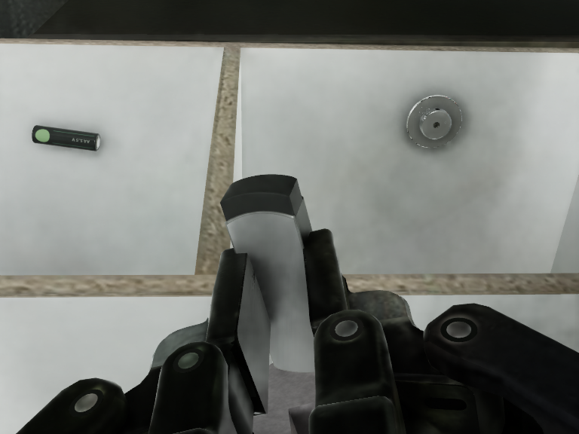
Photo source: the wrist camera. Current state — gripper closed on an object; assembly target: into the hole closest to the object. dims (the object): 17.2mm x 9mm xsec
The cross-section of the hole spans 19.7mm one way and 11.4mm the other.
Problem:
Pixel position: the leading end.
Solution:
(310, 361)
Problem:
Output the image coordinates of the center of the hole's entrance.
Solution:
(322, 415)
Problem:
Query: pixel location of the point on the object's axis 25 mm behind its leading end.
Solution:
(287, 288)
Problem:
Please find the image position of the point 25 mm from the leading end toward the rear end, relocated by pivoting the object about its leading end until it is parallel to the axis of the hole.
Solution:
(286, 289)
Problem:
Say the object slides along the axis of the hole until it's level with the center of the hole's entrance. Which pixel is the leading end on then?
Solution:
(330, 424)
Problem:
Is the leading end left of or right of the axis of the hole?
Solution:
Right
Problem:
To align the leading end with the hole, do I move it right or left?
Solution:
Left
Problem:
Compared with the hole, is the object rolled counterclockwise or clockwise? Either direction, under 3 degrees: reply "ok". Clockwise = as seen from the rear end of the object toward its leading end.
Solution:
Clockwise
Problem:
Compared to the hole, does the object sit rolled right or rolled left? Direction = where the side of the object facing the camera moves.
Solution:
Left
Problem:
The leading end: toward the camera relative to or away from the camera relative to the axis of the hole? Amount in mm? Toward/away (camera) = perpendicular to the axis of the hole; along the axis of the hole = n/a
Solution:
Toward, 4 mm
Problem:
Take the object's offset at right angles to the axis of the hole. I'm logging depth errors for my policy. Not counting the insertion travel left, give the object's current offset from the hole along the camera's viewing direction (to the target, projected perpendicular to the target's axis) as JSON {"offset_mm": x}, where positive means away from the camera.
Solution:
{"offset_mm": -4}
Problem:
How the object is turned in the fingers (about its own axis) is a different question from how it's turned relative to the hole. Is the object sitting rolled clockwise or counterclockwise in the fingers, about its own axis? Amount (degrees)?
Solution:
Clockwise, 14 degrees
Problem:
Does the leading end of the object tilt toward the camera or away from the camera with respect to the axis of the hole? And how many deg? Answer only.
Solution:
Toward, 1 degree
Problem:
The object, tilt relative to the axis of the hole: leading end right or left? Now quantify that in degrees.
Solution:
Left, 1 degree
